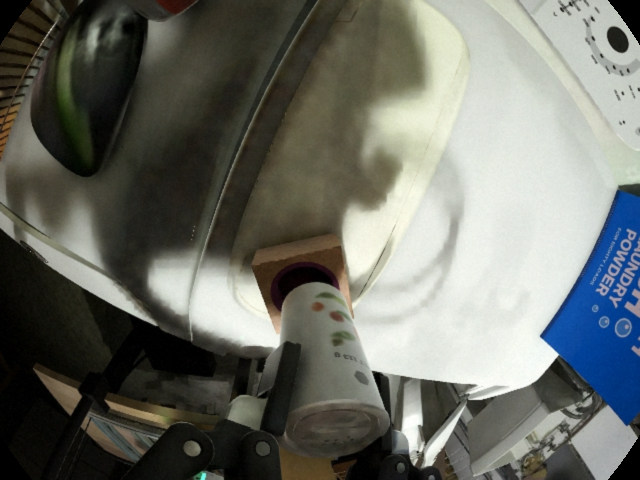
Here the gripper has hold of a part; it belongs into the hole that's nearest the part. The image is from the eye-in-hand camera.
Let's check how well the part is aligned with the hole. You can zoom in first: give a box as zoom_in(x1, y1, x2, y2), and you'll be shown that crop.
zoom_in(140, 150, 470, 480)
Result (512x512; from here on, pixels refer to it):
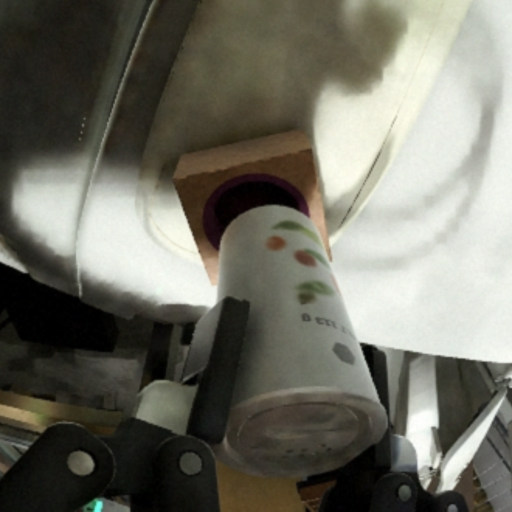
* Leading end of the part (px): (271, 250)
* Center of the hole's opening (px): (256, 222)
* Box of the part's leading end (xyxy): [220, 205, 321, 290]
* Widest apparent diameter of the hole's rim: 91 px
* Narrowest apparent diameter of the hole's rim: 77 px
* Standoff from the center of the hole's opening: 30 mm
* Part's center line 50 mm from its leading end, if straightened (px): (281, 344)
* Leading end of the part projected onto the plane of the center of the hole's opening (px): (267, 212)
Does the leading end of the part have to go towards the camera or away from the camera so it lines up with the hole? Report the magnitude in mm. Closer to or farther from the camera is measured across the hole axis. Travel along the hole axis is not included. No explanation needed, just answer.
Away, 5 mm
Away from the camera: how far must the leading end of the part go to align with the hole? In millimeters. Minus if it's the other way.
5
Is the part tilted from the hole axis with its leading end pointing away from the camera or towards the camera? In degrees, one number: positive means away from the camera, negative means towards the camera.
3
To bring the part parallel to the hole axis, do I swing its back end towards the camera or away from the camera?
Away
